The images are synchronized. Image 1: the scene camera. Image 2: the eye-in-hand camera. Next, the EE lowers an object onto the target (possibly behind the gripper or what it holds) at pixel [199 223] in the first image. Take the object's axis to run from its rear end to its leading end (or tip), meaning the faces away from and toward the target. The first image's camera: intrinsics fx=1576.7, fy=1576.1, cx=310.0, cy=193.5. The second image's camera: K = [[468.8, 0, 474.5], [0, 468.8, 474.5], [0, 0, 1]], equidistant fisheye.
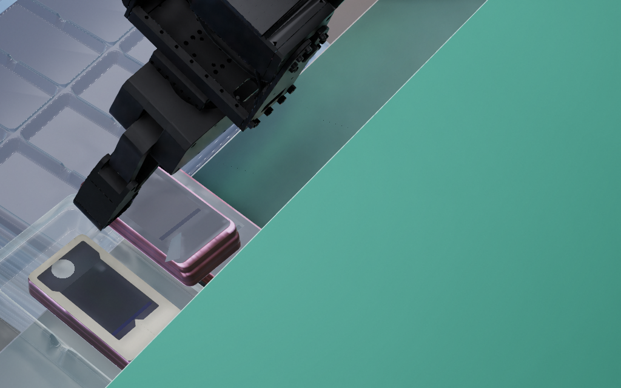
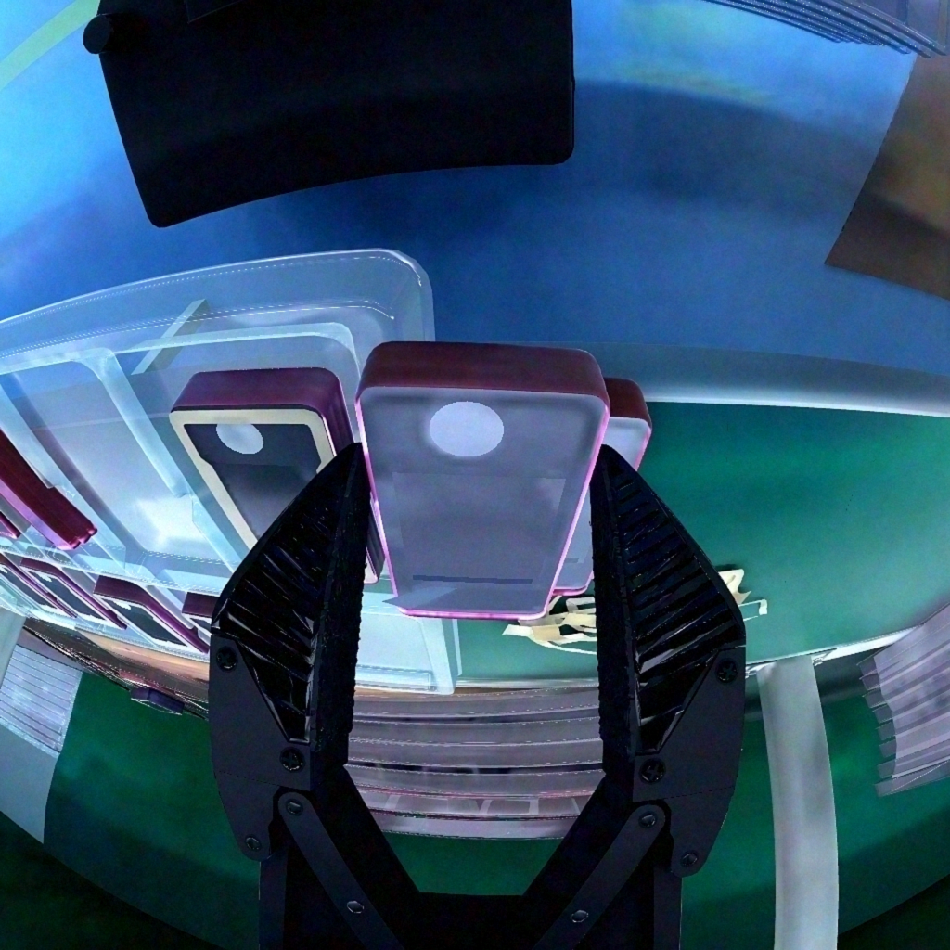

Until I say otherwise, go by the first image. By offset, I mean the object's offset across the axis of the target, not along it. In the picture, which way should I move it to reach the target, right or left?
right
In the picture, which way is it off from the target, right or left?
left
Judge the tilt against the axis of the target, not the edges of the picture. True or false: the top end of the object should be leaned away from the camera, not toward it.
False
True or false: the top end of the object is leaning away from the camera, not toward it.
True
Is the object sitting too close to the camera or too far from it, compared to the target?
Too close
